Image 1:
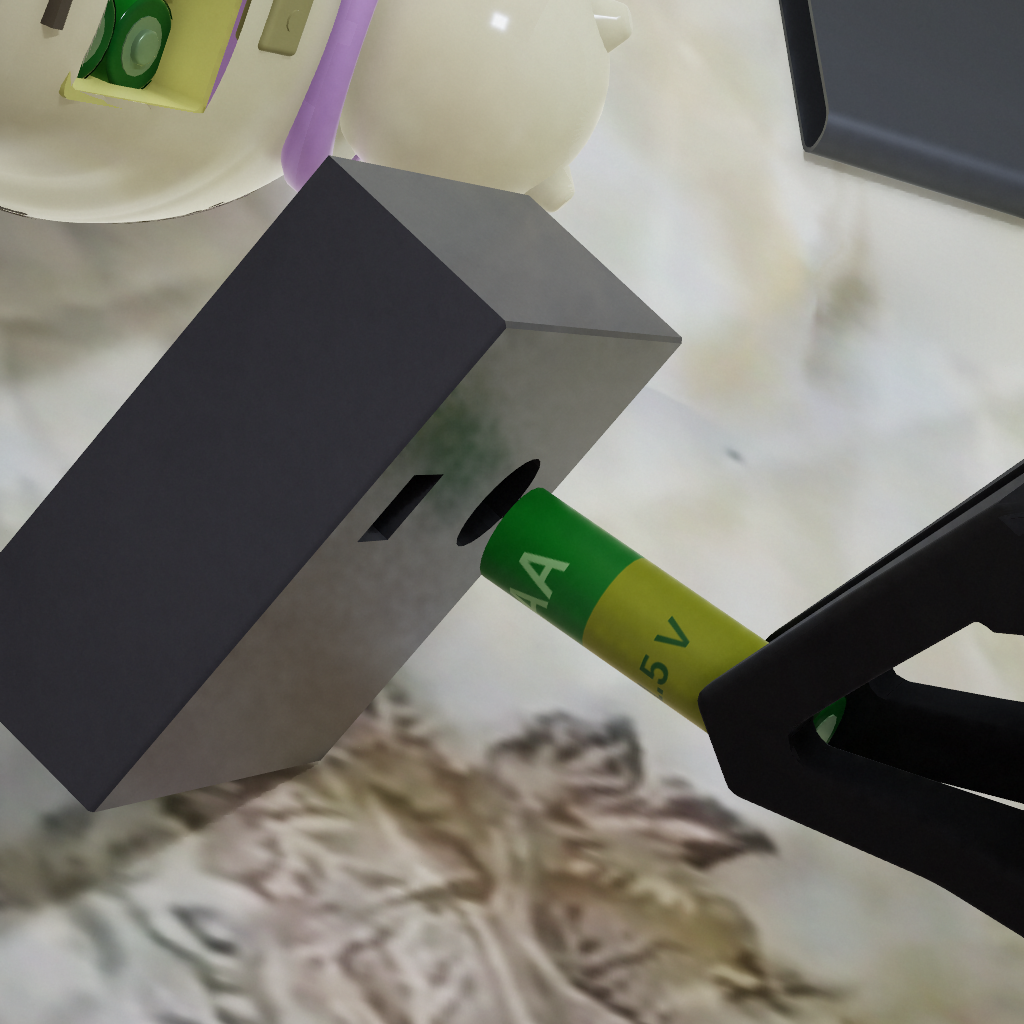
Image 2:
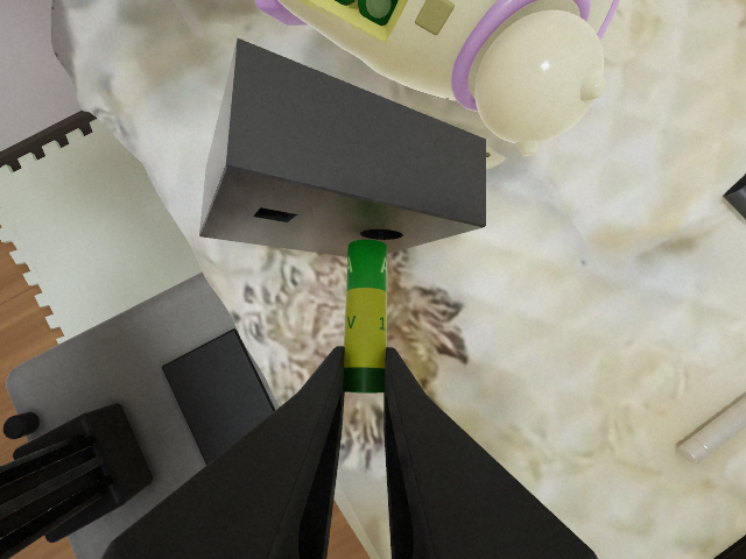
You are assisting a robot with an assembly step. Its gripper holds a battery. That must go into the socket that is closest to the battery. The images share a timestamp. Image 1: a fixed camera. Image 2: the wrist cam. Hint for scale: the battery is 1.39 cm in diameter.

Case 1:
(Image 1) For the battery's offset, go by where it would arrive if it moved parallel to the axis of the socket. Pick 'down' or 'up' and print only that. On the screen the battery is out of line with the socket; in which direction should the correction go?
up

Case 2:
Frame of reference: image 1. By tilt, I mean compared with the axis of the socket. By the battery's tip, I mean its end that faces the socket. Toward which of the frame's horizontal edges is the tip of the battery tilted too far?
Toward the bottom edge

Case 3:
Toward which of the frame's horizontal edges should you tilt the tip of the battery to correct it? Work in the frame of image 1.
Toward the top edge

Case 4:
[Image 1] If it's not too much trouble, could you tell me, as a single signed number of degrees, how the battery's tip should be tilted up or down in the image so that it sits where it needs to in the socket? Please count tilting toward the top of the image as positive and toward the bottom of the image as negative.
+9°

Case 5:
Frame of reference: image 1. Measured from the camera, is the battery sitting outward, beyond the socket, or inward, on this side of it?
Inward

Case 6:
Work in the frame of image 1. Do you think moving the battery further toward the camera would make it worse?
Yes

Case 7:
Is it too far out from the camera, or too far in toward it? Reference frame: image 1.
Too far in toward the camera, 5 mm.

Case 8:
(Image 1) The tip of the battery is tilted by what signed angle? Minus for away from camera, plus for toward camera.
-7°

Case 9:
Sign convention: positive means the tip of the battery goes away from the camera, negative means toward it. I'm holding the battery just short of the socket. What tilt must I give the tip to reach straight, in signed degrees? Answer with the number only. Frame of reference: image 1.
-7
